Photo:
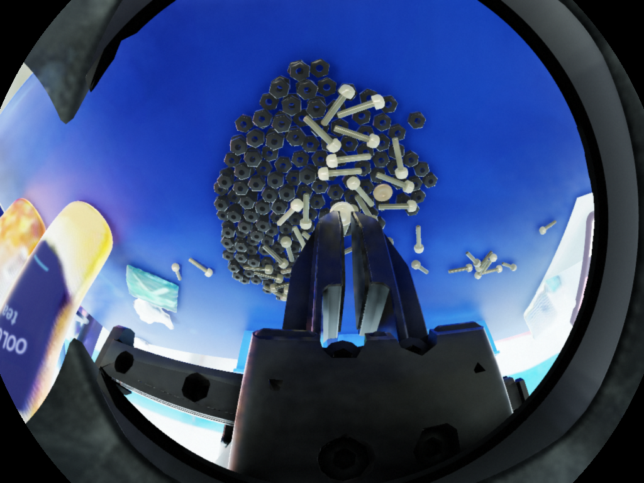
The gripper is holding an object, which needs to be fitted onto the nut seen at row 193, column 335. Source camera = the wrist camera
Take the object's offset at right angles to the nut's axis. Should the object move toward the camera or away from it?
toward
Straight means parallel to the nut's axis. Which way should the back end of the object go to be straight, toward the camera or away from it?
Away from the camera, by 13°.
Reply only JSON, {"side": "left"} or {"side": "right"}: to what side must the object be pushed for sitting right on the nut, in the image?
{"side": "left"}
